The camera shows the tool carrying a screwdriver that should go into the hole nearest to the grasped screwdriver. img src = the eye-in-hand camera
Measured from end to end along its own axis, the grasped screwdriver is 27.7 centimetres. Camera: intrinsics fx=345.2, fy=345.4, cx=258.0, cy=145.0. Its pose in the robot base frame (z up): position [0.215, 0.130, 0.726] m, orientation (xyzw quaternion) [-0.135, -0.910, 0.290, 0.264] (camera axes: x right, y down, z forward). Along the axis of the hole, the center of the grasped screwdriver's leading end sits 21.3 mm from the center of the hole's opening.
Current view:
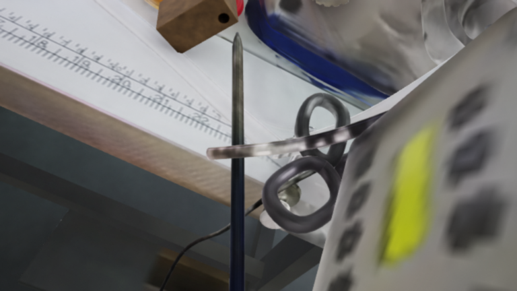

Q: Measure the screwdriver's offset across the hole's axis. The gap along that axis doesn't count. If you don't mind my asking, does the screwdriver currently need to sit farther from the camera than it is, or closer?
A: farther
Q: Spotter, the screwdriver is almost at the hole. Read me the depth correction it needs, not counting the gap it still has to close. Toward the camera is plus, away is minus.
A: -2.6 mm
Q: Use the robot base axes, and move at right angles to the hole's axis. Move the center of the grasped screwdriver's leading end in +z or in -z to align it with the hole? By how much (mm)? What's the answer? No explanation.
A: -z, 5.6 mm
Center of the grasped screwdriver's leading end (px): (237, 32)
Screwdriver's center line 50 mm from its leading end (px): (236, 99)
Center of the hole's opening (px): (223, 18)
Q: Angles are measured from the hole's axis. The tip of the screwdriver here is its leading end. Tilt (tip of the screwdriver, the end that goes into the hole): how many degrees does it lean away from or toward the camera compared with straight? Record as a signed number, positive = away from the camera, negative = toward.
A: -9°
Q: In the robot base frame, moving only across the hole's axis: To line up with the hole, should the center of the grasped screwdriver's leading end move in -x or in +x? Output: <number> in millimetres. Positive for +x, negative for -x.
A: 5.5
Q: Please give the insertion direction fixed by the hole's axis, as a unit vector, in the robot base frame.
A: [-0.33, -0.94, 0.00]
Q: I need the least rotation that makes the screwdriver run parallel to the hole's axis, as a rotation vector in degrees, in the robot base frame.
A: [10, -3, 1]
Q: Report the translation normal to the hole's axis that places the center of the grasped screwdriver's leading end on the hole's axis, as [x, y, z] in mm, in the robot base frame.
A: [5.5, -1.9, -5.6]
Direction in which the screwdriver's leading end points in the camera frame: [-0.02, -0.87, 0.48]
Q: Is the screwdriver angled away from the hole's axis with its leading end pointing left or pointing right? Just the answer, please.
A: Right
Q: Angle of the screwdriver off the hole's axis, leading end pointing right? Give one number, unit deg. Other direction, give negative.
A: 5
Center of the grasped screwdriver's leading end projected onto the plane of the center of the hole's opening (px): (235, 13)
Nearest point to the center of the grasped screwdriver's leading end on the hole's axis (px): (225, 37)
